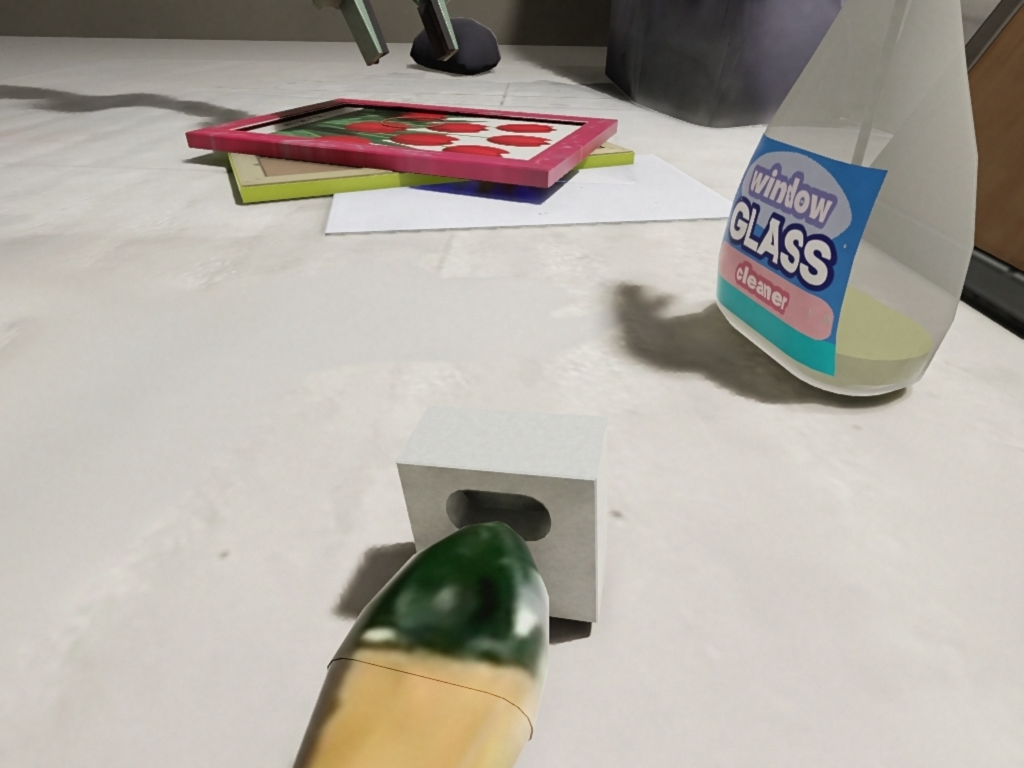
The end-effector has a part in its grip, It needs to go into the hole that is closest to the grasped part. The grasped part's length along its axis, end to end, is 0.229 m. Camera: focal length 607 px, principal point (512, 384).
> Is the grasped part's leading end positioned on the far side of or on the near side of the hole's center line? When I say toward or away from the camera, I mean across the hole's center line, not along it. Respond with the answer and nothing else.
near side
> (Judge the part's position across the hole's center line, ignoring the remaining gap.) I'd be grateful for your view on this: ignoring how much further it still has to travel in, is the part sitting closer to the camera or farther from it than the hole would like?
closer
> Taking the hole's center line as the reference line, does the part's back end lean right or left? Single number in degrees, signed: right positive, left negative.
-4
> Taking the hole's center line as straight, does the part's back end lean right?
no
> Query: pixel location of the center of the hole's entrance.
(497, 515)
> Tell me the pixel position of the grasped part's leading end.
(500, 528)
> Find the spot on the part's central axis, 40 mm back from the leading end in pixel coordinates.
(428, 694)
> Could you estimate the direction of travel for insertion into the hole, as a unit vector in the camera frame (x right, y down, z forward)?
[0.22, -0.53, 0.82]
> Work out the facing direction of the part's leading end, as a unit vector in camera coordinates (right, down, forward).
[0.29, -0.51, 0.81]
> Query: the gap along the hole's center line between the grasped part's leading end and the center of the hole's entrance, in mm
7 mm
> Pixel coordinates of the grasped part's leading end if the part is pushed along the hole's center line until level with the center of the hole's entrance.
(508, 505)
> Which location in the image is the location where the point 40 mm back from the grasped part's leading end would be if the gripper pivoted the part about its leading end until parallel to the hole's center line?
(443, 698)
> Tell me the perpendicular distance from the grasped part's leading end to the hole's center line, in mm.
5 mm
